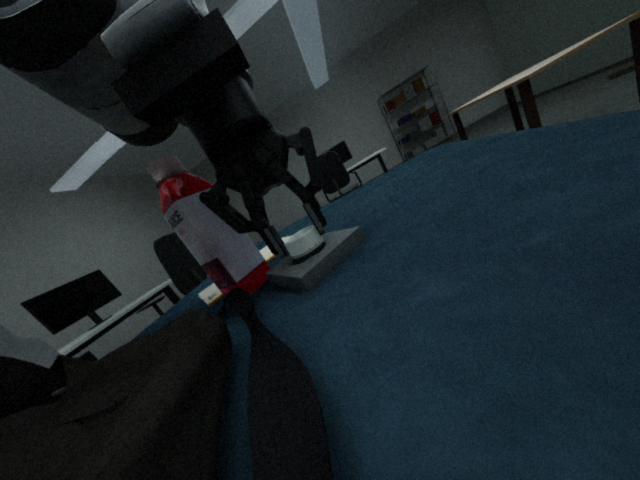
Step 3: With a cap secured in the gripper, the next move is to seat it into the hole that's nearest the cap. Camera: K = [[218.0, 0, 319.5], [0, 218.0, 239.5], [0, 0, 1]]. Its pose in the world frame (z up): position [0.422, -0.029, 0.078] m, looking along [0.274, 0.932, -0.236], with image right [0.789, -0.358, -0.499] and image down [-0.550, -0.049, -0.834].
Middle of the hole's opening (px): [308, 252]
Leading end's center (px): [308, 248]
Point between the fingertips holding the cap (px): [302, 240]
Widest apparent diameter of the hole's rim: 40 px
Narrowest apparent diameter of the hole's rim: 11 px
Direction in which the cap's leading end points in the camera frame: [0.51, 0.83, 0.23]
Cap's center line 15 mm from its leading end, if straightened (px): [301, 237]
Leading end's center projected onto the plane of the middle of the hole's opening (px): [309, 250]
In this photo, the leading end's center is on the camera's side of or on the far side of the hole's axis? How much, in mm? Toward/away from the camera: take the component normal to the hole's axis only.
Unclear from this view: probably between 7.0 mm to the camera's side and 11.0 mm to the far side. A closer look or another angle would help.
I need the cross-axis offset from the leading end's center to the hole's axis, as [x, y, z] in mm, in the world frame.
[-3.4, -6.4, 0.0]
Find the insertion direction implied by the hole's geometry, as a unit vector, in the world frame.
[0.00, 0.00, -1.00]
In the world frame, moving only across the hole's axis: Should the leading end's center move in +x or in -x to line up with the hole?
-x
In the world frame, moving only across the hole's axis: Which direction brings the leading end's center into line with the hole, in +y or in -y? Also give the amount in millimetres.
Hard to tell from this view: probably between 13.0 mm -y and 1.0 mm +y. I'd look again from closer, or from another side.
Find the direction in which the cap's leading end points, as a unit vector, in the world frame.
[0.01, -0.01, -1.00]
